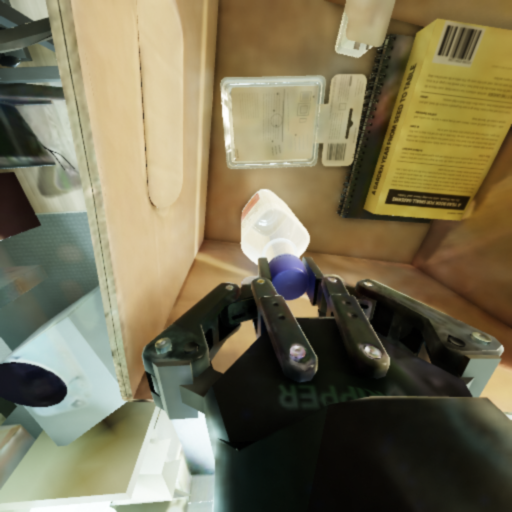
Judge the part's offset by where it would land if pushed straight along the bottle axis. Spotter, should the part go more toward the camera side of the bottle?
No

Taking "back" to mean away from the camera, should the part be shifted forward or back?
back
